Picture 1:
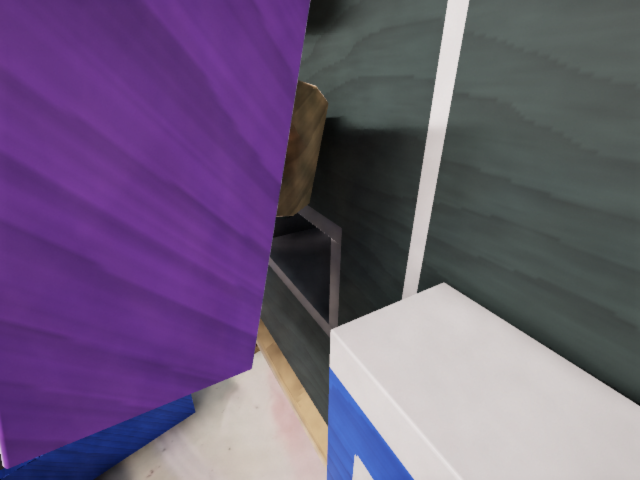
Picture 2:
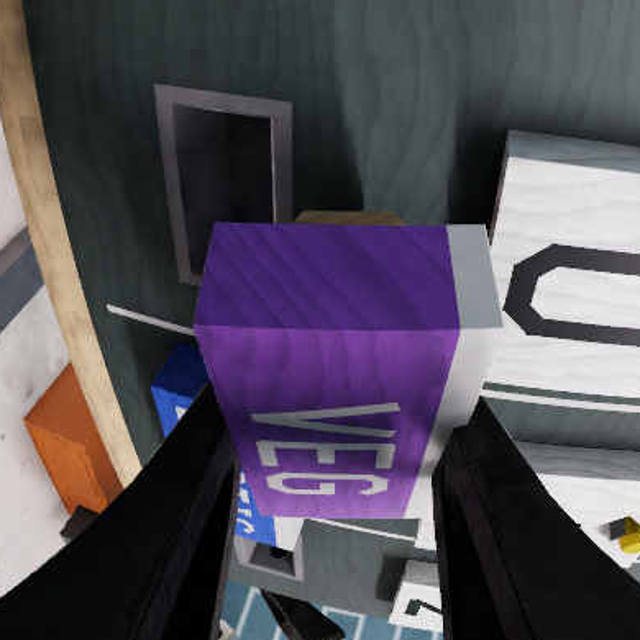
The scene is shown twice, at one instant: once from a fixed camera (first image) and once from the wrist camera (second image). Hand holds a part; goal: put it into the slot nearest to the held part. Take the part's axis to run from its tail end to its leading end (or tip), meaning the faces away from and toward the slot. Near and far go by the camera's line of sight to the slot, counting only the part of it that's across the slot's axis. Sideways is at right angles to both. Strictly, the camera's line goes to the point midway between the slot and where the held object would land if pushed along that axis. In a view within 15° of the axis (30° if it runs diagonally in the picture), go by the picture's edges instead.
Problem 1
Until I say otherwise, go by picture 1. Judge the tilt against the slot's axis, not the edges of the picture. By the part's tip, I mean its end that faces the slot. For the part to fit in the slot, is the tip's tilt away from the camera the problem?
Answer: Yes
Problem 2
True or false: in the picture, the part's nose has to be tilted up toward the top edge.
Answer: True
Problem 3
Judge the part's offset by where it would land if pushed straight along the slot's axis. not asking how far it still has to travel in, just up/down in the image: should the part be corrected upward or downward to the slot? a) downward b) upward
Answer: a
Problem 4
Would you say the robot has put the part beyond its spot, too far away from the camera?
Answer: No
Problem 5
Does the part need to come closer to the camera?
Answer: No.
